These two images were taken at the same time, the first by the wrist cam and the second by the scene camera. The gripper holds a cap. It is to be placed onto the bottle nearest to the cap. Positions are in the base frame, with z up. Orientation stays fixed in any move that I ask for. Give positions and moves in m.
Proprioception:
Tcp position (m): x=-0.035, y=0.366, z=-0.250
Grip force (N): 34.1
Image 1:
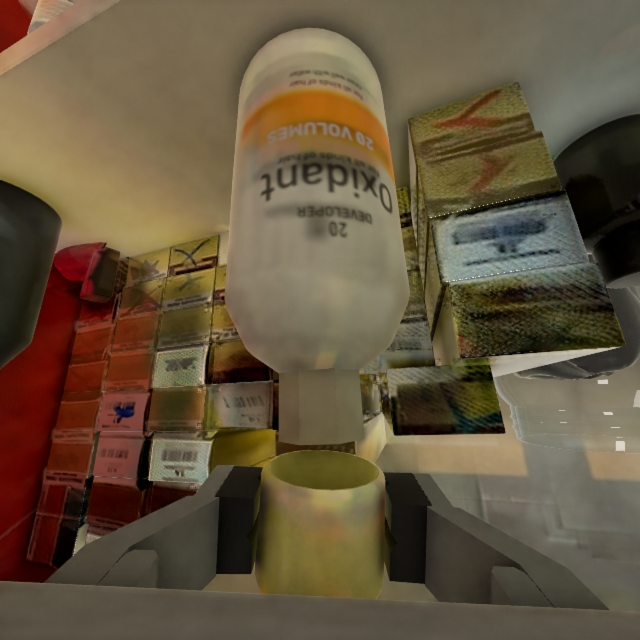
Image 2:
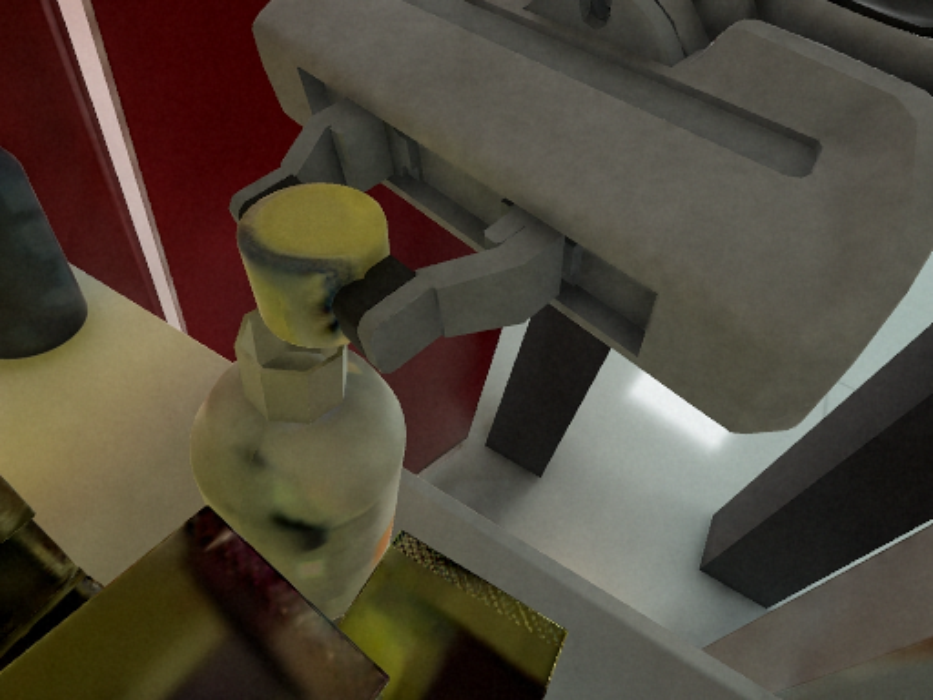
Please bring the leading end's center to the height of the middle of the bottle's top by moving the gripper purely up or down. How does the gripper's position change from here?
x=0.000, y=0.000, z=-0.006
